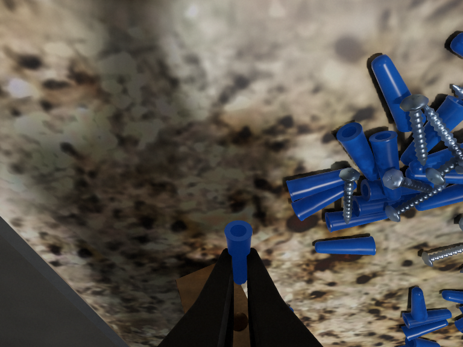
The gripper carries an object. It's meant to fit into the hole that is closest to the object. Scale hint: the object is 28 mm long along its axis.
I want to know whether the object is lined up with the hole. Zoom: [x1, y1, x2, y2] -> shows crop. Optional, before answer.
[140, 177, 310, 347]
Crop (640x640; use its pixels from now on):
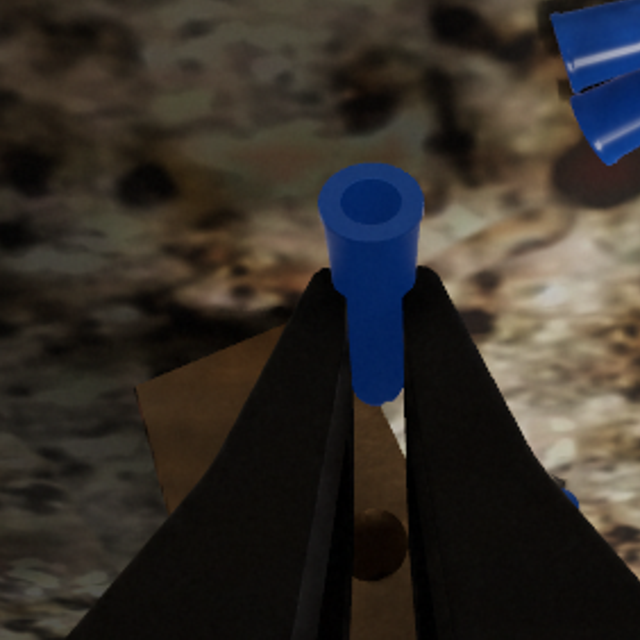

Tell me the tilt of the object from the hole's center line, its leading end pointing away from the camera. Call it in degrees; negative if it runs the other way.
0

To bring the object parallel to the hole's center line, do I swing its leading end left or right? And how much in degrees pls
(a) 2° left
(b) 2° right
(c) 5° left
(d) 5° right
d
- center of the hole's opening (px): (372, 544)
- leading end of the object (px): (377, 388)
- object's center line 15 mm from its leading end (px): (374, 295)
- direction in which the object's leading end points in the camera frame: [0.04, 0.80, 0.59]
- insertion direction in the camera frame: [0.13, 0.78, 0.61]
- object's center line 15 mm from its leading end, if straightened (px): (360, 299)
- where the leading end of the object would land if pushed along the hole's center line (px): (407, 540)
